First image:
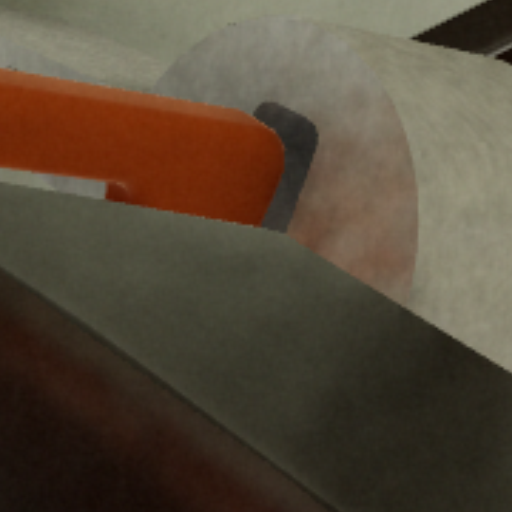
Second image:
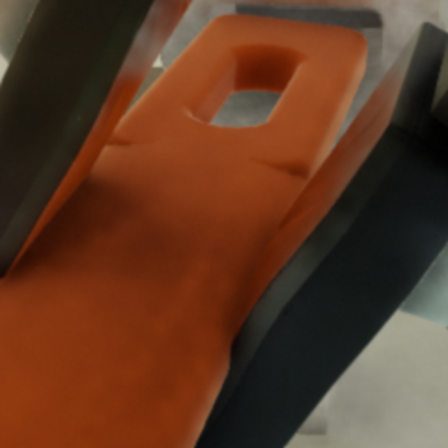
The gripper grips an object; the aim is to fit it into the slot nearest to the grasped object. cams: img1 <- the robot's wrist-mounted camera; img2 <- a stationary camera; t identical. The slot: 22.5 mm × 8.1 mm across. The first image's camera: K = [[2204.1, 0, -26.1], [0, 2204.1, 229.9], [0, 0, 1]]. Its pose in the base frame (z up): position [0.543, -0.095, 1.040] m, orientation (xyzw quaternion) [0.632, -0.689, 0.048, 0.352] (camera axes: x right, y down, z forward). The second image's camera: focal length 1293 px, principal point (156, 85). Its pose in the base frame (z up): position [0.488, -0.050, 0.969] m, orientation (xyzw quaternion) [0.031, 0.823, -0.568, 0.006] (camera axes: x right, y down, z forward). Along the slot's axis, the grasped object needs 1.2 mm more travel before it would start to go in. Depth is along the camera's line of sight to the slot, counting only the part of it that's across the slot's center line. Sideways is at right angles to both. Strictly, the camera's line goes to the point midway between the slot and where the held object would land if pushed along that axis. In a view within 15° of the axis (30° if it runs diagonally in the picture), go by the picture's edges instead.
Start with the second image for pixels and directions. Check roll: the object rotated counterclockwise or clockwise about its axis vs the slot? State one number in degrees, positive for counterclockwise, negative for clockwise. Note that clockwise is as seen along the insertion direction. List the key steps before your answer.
Across its leading end, its midline runs from (221, 30) to (362, 48)
Matched to the slot, that would run from (221, 36) to (363, 42)
So it's rolled about 5° clockwise
Final answer: -5
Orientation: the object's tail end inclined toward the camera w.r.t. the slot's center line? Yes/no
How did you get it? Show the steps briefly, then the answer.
If it were straight, the object would be seen about 21° from end-on
It's seen about 19° from end-on
Its tail end leans 21 - 19 = 2° toward the camera, so its leading end points away from the camera
Final answer: Yes
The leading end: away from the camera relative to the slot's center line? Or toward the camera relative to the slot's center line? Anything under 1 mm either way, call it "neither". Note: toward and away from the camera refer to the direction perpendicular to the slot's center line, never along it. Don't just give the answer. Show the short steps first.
The second image: leading end at (291, 39), slot at (294, 35)
The first image: leading end at (236, 232), slot at (246, 236)
Let g be the gap along the axis, d the offset away from the second image's camera, and s the offset to the right in the second image
s ≈ -0.1 mm
In the second image it looks 0.7 mm out along the axis: 0.36 g + 0.93 d = 0.7
In the first image it looks 0.9 mm out along the axis: 0.71 g + 0.51 d + 0.49 s = 0.9
Solving: g = 1.1 mm, d = 0.3 mm
Final answer: neither
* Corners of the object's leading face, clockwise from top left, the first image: (256, 118), (303, 149), (216, 345), (172, 310)
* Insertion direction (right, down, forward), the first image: [0.78, 0.09, 0.62]
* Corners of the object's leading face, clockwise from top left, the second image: (223, 8), (365, 26), (360, 70), (220, 52)
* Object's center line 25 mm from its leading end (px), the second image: (252, 101)
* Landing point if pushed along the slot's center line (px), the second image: (292, 36)
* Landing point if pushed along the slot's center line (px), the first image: (246, 233)
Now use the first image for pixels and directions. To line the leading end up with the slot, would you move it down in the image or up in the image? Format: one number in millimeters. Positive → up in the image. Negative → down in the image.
-0.3
